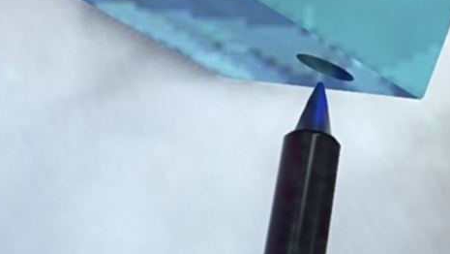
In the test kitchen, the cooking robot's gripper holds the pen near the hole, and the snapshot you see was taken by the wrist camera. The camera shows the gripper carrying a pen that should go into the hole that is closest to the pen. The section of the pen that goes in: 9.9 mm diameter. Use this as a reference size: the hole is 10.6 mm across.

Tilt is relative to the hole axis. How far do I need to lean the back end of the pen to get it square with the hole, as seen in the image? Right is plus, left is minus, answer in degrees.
-13°
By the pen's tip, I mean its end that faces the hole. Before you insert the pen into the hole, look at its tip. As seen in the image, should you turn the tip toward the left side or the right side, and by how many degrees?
The right side, 13 degrees
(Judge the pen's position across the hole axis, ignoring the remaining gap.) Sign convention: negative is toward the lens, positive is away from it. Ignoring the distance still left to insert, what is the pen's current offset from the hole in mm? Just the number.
5
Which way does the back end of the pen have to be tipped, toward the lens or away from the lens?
Away from the lens
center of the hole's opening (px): (325, 67)
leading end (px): (320, 82)
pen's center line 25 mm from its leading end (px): (298, 228)
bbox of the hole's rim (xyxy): [296, 53, 353, 81]
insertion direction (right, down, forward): [0.37, -0.86, 0.34]
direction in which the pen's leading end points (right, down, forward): [0.12, -0.86, 0.49]
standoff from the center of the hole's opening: 2 mm
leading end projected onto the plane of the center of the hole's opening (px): (324, 73)
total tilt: 16 deg
